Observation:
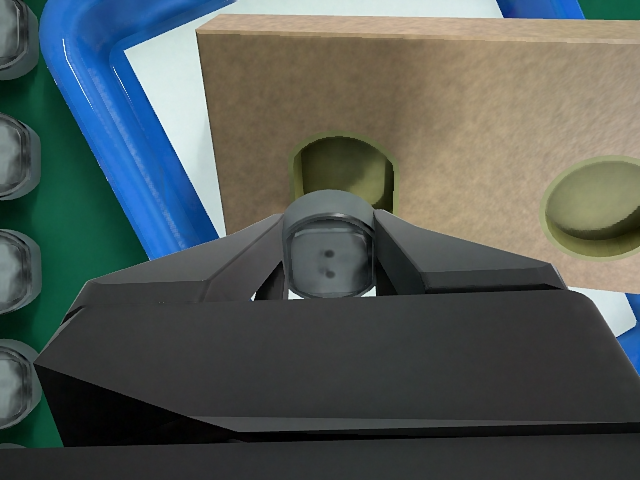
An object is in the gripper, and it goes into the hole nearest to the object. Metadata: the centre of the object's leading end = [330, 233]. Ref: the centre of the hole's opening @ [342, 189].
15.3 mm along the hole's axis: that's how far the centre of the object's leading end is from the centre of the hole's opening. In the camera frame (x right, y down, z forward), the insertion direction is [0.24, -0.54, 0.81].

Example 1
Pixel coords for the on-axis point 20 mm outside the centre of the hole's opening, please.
[326, 226]
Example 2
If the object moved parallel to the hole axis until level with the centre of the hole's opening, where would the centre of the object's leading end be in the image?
[342, 204]
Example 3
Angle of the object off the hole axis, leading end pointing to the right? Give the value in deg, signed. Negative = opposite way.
-12
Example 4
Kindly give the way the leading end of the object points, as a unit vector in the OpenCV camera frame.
[0.02, -0.56, 0.83]
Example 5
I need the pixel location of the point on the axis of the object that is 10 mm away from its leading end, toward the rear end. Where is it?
[330, 255]
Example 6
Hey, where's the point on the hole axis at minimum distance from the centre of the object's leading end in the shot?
[330, 217]
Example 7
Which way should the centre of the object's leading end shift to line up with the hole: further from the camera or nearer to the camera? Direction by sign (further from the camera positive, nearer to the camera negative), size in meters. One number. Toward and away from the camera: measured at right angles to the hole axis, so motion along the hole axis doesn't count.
-0.0048
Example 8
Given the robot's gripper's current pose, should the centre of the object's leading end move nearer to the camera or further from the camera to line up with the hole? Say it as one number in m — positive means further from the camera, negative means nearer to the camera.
-0.0048
